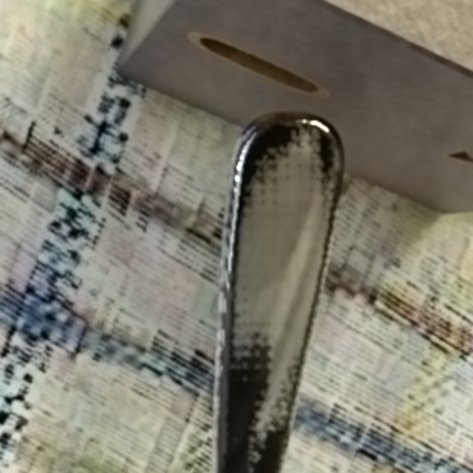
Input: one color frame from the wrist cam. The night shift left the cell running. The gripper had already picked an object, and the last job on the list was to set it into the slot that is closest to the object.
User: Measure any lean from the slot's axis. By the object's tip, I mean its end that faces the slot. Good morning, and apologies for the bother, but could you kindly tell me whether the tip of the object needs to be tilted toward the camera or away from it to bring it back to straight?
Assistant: Away
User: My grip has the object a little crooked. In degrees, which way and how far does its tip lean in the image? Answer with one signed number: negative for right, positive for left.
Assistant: 15°
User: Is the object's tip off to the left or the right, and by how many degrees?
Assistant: The left, 15°
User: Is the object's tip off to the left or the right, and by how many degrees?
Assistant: The left, 15°
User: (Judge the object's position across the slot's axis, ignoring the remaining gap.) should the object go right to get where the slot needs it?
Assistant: no
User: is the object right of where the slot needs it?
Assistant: yes
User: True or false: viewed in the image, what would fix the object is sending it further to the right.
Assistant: False
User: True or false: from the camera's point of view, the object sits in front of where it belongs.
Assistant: False
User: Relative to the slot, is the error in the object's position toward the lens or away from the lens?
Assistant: Away from the lens
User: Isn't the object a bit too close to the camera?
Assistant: No
